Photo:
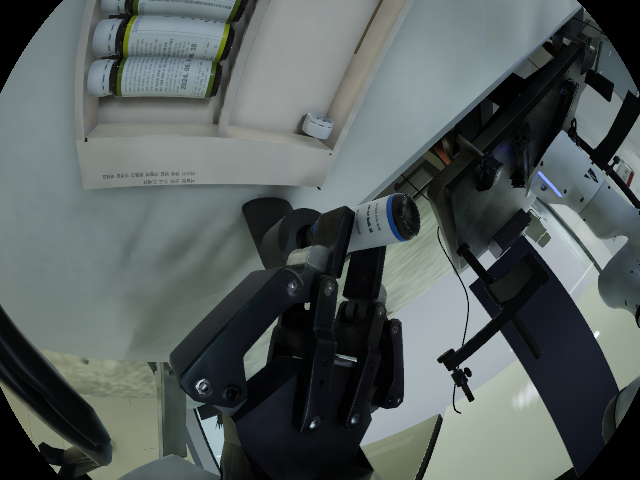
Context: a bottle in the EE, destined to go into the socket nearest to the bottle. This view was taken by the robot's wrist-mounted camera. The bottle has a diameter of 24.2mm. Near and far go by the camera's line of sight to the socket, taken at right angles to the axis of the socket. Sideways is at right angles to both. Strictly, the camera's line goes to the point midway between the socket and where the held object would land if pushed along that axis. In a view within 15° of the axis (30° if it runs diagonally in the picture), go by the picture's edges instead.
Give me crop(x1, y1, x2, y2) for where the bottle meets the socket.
crop(250, 120, 470, 340)
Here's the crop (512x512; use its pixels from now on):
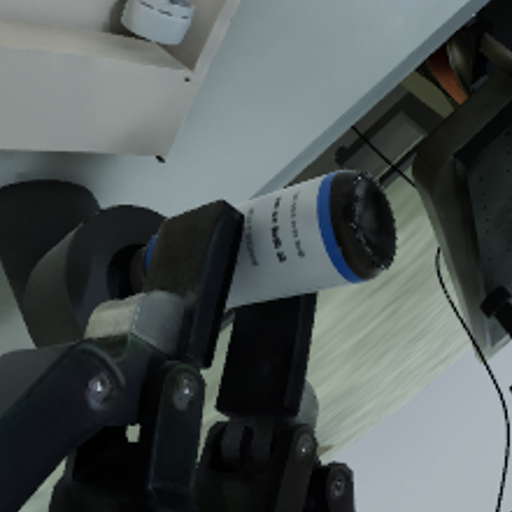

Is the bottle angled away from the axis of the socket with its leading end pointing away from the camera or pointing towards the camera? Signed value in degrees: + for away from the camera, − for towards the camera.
-5
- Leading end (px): (154, 277)
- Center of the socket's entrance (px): (144, 283)
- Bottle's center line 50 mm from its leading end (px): (298, 240)
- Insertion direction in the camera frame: [-0.54, 0.28, 0.80]
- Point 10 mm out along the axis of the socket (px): (161, 274)
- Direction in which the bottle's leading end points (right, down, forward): [-0.66, 0.17, 0.73]
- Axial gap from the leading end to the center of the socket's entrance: 8.5 mm
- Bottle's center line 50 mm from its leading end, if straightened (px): (273, 213)
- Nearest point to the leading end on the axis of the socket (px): (159, 275)
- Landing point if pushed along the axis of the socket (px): (139, 285)
